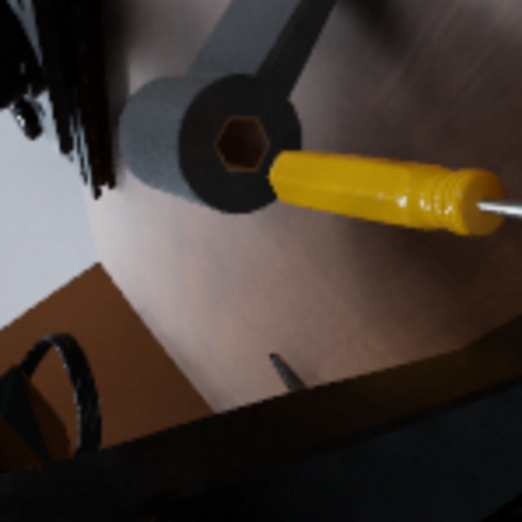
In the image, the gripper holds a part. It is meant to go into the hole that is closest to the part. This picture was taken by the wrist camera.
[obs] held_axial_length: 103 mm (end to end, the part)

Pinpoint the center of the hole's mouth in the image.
(242, 144)
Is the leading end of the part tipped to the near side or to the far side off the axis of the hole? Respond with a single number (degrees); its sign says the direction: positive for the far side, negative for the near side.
-0.7
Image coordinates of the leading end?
(288, 175)
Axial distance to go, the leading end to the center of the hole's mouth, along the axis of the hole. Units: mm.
26.5 mm
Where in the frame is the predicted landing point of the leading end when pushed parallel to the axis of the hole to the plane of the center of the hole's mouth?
(229, 163)
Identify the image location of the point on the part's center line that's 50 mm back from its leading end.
(472, 203)
